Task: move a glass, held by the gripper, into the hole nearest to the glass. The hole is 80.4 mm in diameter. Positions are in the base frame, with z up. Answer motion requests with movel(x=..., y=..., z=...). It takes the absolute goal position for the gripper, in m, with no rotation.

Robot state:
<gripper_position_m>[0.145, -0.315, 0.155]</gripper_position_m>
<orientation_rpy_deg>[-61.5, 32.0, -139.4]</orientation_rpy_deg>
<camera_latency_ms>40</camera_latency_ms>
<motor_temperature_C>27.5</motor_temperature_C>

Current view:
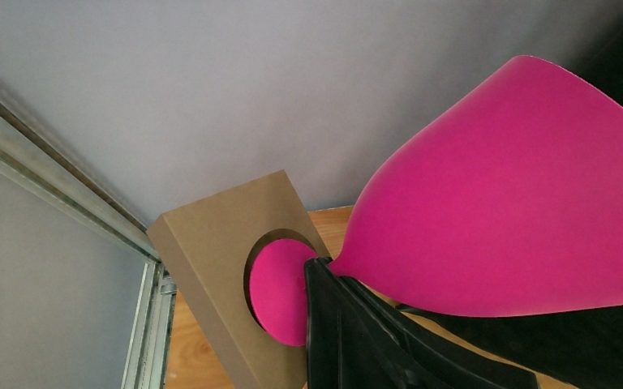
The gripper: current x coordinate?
0.145

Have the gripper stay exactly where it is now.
movel(x=0.145, y=-0.315, z=0.155)
